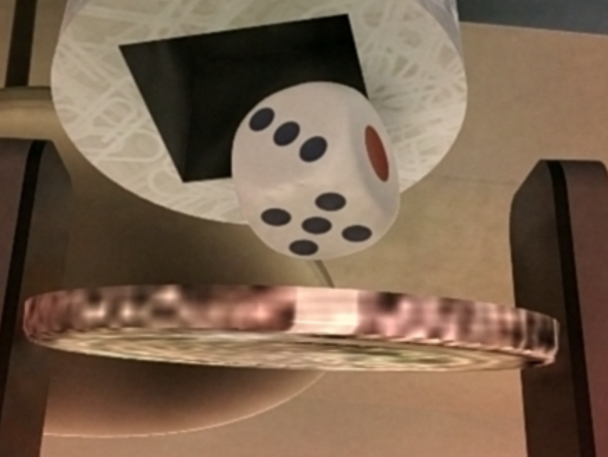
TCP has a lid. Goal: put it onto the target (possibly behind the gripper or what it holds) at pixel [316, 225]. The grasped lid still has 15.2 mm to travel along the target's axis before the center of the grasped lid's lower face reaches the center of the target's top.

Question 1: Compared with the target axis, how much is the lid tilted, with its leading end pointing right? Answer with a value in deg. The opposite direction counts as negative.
1

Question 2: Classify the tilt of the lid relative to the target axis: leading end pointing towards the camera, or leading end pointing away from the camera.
towards

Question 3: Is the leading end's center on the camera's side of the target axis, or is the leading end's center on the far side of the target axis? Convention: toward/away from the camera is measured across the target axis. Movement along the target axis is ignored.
camera's side

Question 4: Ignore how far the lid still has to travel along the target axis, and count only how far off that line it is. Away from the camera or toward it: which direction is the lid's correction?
Away from the camera.

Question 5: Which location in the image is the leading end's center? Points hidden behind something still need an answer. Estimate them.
(288, 319)

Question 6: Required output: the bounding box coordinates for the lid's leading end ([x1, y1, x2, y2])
[25, 284, 558, 342]

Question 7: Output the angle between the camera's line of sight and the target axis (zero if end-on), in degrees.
56

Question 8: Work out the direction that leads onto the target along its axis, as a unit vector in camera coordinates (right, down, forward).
[0.05, -0.72, 0.69]

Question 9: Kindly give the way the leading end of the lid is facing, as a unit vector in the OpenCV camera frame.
[0.04, -0.94, 0.34]

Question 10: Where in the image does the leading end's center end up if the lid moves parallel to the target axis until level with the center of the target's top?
(291, 210)

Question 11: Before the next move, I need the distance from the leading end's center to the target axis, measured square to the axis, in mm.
4.6
